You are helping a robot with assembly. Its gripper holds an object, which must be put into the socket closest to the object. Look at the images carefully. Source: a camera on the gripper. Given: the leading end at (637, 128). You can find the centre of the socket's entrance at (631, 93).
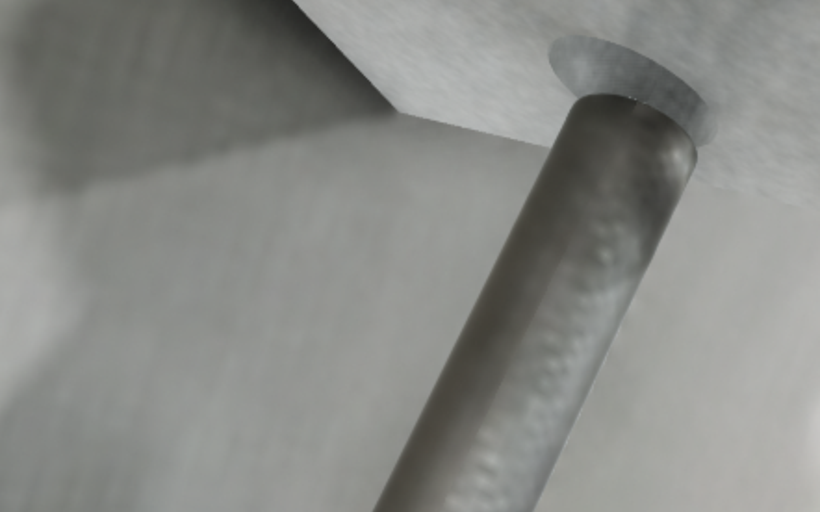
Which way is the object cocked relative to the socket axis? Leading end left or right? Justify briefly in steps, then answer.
Leading end at (637, 128)
30 mm back along its center line: (476, 463)
If it were straight, that would be at (455, 457)
The difference has a component of 20.7 px right
At about 13.25 px/mm, that's 20.7 / 13.25 = 1.6 mm
Its rear end leans asin(1.6 / 30) = 3° that way, so its leading end points left
So: Left

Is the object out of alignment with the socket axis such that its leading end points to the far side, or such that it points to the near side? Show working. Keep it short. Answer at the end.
If it were straight, the object would be seen about 69° from end-on
It's seen about 65° from end-on
Its rear end leans 69 - 65 = 4° to the near side, so its leading end points to the far side
So: Far side

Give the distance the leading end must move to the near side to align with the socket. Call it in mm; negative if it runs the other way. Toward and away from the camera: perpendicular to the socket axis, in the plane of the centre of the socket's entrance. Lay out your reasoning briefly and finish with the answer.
Leading end at (637, 128), socket at (631, 93)
Gap along the axis ≈ 3.1 mm
Pushed straight in, it lands at (655, 95)
Its miss has a component of 9.6 px to the near side
Scale that way ≈ 4.89 px/mm
Offset = 9.6 / 4.89 = 2.0 mm
So: -2.0
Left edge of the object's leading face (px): (575, 98)
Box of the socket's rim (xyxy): [548, 35, 717, 147]
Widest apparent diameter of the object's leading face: 137 px
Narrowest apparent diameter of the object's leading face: 59 px
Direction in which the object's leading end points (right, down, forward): [0.43, -0.88, 0.22]
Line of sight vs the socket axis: 68°
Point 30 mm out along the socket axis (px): (453, 413)
